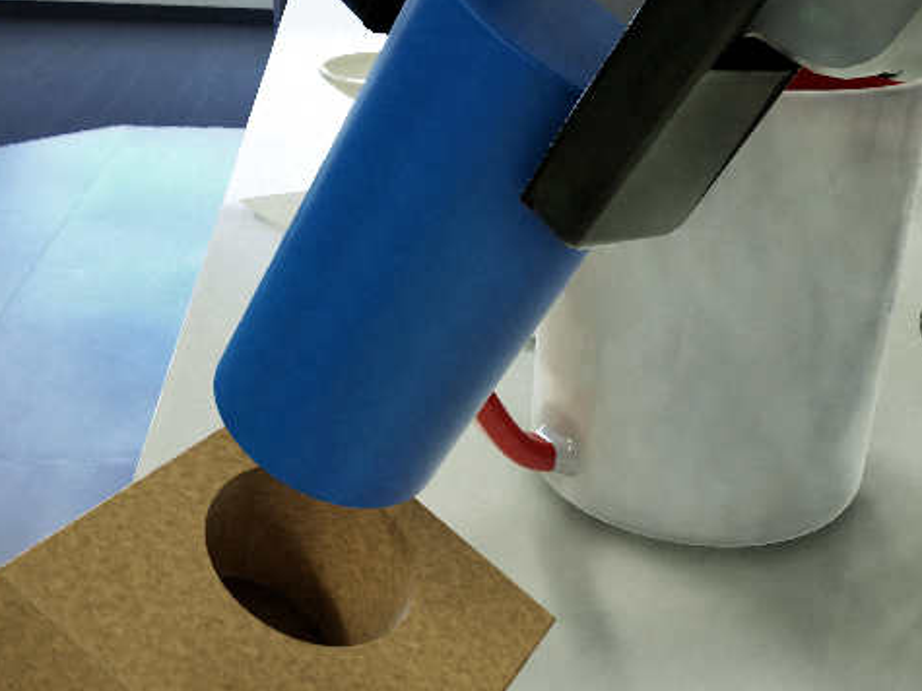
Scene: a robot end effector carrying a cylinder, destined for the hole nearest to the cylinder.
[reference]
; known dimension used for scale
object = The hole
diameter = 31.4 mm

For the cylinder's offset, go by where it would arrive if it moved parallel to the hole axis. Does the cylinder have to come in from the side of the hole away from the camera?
No

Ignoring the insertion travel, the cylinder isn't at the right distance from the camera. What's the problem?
It's too close to the camera.

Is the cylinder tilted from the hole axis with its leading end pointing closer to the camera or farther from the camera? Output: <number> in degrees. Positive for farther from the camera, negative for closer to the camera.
-1

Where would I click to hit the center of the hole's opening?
(315, 550)

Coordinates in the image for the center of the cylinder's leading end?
(329, 417)

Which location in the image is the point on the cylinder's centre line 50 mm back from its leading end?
(529, 94)

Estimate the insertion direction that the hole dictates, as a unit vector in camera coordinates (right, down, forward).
[-0.51, 0.69, 0.51]

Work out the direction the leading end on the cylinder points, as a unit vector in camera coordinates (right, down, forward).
[-0.52, 0.70, 0.49]

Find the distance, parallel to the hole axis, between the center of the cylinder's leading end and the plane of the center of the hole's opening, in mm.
25 mm

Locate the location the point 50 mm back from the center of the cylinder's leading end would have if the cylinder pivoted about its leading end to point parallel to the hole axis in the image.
(527, 97)

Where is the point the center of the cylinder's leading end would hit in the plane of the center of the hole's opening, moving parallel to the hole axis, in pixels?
(254, 538)

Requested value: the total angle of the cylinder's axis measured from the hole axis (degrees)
1°
